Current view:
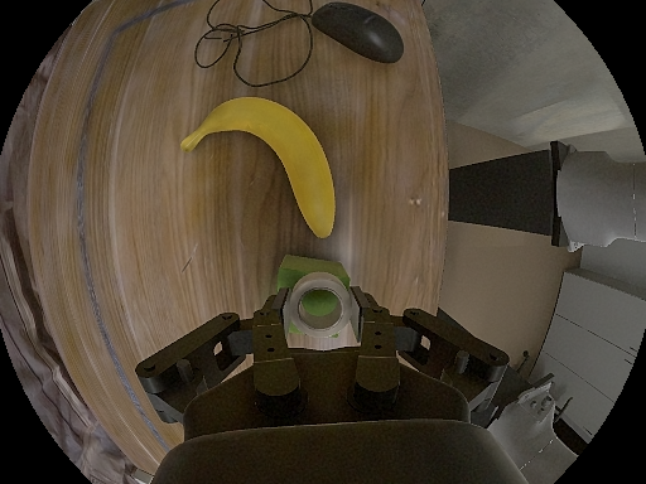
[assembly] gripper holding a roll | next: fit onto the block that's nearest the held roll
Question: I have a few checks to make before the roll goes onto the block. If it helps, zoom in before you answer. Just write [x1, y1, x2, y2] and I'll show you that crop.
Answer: [230, 170, 400, 340]
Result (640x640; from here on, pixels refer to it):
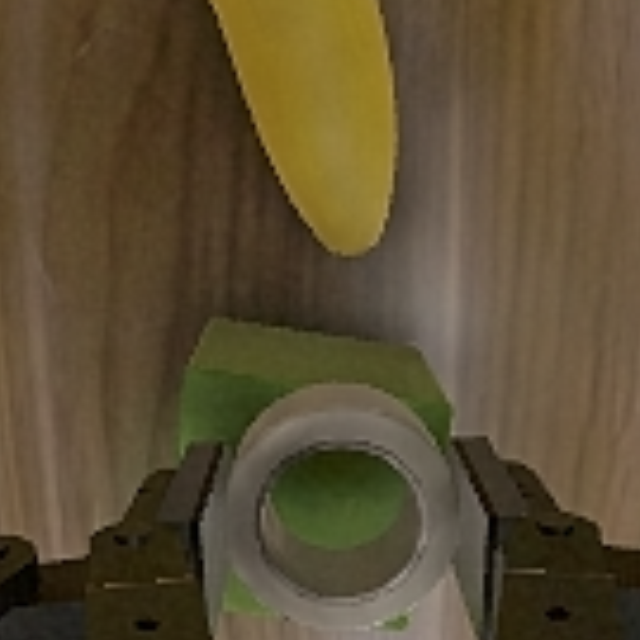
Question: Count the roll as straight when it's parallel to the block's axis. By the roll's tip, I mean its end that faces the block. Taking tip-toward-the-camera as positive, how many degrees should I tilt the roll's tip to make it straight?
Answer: 5.8 degrees
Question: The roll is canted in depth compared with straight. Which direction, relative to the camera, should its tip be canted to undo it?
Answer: Toward the camera
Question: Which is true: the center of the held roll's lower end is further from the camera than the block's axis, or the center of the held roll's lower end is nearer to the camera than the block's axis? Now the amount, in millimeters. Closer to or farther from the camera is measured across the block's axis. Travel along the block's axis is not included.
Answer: nearer, 10.9 mm
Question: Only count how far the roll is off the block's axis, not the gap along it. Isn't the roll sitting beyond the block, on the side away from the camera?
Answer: No
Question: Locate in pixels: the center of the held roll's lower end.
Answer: (337, 484)
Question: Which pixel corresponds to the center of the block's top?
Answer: (302, 511)
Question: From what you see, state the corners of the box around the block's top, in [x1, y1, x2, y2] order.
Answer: [159, 367, 457, 634]
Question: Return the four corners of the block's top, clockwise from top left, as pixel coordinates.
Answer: (184, 367), (457, 407), (408, 634), (159, 602)
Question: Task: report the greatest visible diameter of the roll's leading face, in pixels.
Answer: 209 px
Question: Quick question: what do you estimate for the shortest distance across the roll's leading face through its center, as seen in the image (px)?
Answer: 197 px
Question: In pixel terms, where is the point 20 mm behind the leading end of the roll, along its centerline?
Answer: (341, 518)
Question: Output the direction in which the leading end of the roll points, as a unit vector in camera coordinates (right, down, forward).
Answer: [-0.04, -0.05, 1.00]
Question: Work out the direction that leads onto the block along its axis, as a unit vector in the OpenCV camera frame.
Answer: [-0.06, -0.15, 0.99]
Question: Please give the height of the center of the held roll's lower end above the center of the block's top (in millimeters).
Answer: 11.9 mm
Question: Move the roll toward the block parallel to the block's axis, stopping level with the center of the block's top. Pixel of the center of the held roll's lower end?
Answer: (335, 461)
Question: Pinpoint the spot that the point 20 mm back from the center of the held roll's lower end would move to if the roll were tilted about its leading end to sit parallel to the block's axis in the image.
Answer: (343, 529)
